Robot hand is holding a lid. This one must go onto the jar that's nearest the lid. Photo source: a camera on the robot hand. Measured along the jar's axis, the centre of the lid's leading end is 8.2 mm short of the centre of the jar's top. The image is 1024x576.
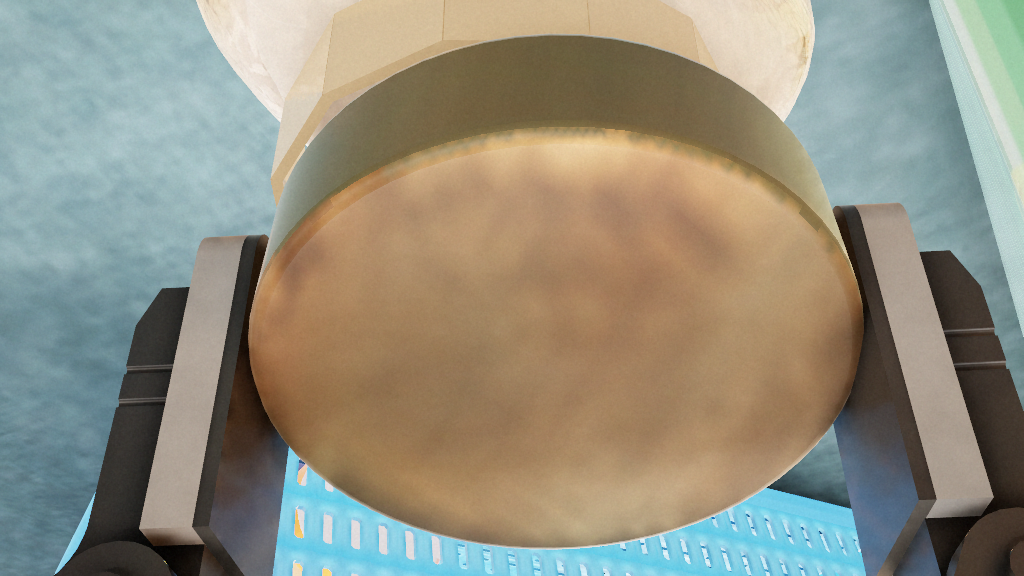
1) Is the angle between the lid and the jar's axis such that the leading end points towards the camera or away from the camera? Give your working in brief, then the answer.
If it were straight, the lid would be seen about 51° from end-on
It's seen about 42° from end-on
Its tail end leans 51 - 42 = 9° towards the camera, so its leading end points away from the camera
Answer: Away
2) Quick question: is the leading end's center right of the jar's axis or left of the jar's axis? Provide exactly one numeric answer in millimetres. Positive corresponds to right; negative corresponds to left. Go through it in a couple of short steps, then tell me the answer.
Leading end at (550, 273), jar at (510, 224)
Gap along the axis ≈ 8.2 mm
Pushed straight on, it lands at (548, 222)
Its miss has a component of 37.9 px right
Scale that way ≈ 8.03 px/mm
Offset = 37.9 / 8.03 = 4.7 mm
Answer: 4.7
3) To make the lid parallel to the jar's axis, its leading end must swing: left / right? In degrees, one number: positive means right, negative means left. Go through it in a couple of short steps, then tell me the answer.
Leading end at (550, 273)
10 mm back along its center line: (552, 333)
If it were straight, that would be at (553, 342)
The difference has a component of 0.3 px left
At about 8.83 px/mm, that's 0.3 / 8.83 = 0.0 mm
Its tail end leans asin(0.0 / 10) = 0° that way
Answer: 0
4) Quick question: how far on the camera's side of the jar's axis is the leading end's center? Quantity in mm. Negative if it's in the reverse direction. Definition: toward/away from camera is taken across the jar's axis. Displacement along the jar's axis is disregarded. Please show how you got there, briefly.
Leading end at (550, 273), jar at (510, 224)
Gap along the axis ≈ 8.2 mm
Pushed straight on, it lands at (548, 222)
Its miss has a component of 1.0 px towards the camera
Scale that way ≈ 5.33 px/mm
Offset = 1.0 / 5.33 = 0.2 mm
Answer: 0.2
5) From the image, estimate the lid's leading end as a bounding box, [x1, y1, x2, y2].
[273, 29, 829, 445]
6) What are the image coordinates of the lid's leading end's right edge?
(826, 267)
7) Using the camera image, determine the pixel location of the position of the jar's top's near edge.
(501, 36)
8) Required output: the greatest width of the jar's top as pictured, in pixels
474
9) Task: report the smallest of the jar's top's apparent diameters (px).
317
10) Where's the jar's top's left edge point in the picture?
(277, 230)
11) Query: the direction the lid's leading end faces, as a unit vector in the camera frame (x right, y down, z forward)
[0.00, -0.68, 0.73]
